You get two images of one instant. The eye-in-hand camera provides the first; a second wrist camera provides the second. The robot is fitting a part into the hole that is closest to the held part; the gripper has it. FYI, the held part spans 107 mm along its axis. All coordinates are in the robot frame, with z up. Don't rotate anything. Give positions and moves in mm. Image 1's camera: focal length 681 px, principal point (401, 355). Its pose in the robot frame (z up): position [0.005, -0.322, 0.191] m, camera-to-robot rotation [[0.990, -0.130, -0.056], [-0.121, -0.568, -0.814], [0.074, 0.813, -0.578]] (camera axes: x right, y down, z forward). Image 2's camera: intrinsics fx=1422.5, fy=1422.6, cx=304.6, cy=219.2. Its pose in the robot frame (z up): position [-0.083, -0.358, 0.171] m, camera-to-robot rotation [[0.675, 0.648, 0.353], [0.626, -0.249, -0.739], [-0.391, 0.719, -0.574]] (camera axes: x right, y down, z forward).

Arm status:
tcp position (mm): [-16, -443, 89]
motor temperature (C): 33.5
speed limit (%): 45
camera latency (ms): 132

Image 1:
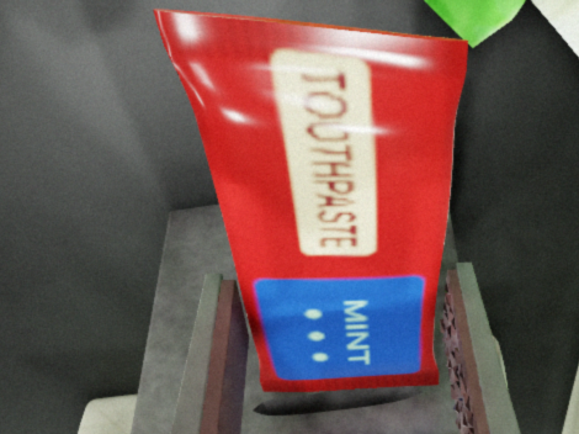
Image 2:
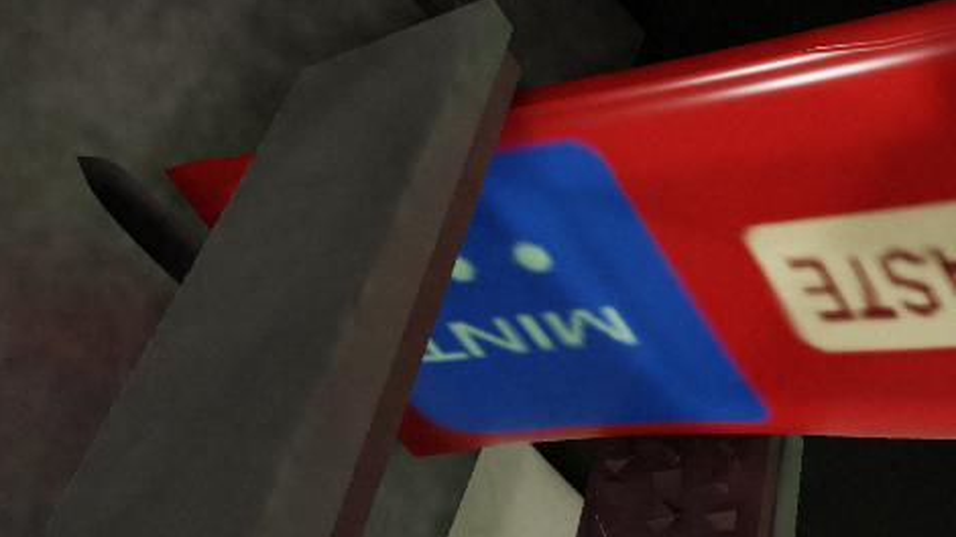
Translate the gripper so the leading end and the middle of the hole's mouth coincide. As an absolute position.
[-21, -449, 89]
